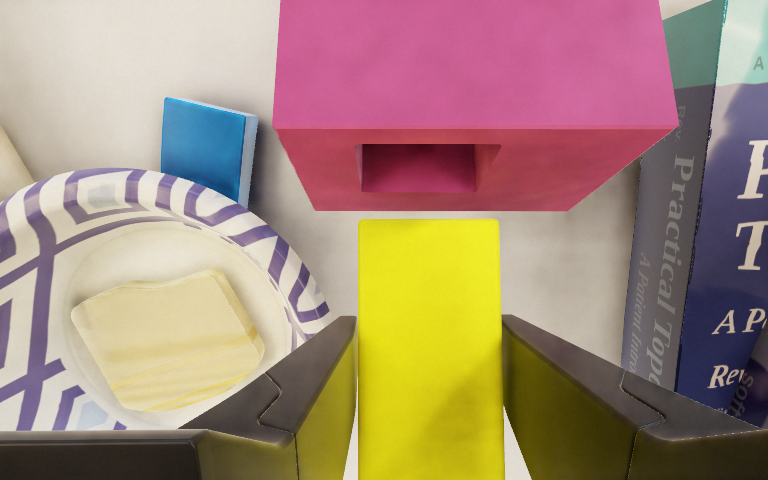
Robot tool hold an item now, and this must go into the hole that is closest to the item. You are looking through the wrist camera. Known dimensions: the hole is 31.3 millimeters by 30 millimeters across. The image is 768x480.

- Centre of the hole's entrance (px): (422, 171)
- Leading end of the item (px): (424, 224)
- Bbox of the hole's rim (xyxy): [353, 143, 503, 192]
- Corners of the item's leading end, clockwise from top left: (357, 218), (501, 217), (476, 230), (365, 230)
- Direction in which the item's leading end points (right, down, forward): [0.00, -1.00, 0.07]
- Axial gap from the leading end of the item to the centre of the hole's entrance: 12.8 mm
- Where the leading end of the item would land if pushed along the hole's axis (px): (423, 174)
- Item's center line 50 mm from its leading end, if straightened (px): (428, 451)
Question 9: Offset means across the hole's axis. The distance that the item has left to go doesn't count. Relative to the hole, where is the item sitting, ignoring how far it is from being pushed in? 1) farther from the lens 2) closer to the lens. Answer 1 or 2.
1
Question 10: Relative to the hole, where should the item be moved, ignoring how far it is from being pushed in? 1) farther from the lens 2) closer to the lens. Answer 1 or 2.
2
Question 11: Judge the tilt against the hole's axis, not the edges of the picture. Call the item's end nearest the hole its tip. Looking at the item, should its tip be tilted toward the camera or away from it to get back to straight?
away
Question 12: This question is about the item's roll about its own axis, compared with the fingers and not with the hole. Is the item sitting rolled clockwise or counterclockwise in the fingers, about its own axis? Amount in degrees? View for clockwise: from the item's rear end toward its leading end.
Counterclockwise, 1.2°
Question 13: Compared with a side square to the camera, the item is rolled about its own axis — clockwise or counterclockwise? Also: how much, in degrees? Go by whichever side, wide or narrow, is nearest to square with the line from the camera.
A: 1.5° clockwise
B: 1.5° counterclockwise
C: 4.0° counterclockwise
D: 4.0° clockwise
D
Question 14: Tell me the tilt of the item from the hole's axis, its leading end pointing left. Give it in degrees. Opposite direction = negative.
-0.7
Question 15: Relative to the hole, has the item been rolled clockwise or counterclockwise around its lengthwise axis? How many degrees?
Counterclockwise, 0.8°
